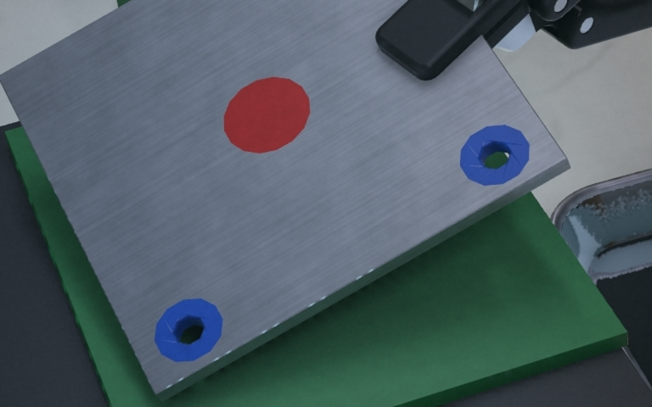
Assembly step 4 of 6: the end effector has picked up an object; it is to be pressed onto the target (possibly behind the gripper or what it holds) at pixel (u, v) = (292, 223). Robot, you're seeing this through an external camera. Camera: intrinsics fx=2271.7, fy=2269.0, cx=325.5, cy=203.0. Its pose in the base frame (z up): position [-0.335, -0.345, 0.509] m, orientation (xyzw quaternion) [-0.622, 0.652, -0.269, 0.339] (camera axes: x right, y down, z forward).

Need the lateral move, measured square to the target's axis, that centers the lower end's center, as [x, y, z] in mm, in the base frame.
[-2.4, -1.6, 0.0]
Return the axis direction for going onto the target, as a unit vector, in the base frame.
[0.00, 0.00, -1.00]
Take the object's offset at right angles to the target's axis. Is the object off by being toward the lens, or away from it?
Away from the lens, 3 mm.
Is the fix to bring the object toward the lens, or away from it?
Toward the lens, 3 mm.
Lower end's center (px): [272, 124]
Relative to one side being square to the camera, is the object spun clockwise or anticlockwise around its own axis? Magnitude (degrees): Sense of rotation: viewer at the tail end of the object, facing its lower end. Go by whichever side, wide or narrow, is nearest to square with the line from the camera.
Anticlockwise, 2°
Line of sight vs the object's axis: 38°
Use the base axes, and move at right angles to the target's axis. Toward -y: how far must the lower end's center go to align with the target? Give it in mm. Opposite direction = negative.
+2
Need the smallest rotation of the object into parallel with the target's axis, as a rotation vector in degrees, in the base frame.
[10, 18, 0]
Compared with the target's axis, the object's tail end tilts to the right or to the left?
Left
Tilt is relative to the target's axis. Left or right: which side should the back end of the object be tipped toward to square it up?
Right
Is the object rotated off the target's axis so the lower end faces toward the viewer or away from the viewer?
Away
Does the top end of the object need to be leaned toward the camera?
No
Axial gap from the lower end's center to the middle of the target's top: 33 mm
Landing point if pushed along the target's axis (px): [286, 218]
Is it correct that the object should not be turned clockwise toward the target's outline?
No
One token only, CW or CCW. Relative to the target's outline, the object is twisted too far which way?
CCW
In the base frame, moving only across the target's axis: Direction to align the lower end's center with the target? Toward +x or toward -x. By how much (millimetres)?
-x, 2 mm
